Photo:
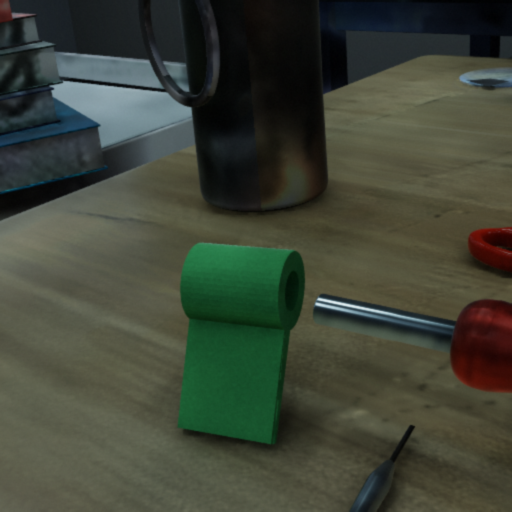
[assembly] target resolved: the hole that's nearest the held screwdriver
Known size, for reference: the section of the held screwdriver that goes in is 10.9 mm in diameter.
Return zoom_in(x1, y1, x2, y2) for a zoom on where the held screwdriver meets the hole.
zoom_in(250, 220, 430, 400)
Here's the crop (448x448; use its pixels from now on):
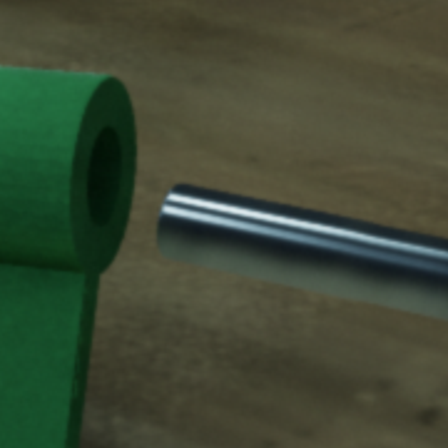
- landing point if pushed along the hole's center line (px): [101, 212]

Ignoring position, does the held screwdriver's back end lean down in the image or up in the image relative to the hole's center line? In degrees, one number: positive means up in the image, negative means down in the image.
-6

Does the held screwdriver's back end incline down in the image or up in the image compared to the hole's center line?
down
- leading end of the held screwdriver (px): [171, 220]
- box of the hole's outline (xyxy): [87, 126, 121, 227]
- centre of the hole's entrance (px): [104, 176]
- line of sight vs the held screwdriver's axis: 68°

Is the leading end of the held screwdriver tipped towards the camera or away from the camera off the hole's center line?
away
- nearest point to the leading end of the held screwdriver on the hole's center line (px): [174, 183]
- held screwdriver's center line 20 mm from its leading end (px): [306, 249]
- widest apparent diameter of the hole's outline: 102 px
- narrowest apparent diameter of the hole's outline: 33 px
